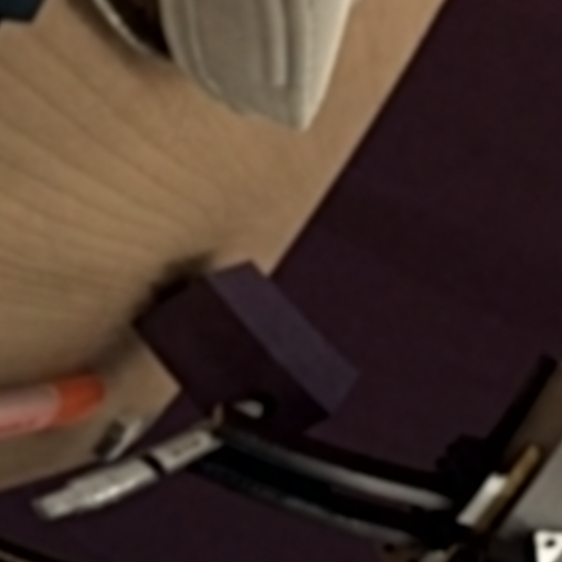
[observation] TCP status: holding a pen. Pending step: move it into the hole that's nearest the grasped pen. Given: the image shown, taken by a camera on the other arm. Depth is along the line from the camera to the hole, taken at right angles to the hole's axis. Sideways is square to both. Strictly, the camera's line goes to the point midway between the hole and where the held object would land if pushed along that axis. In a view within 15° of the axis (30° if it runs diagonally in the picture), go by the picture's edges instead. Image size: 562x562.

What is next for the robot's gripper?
Swing the pen's tail end 5° to the right and 4° away from the viewer, pivoting on its leading end. Then guide it straight in.
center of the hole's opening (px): (261, 405)
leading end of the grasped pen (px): (258, 405)
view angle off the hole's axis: 29°
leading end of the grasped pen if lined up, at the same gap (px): (259, 406)
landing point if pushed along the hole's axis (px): (260, 404)
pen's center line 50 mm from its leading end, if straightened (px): (213, 446)
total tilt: 6°
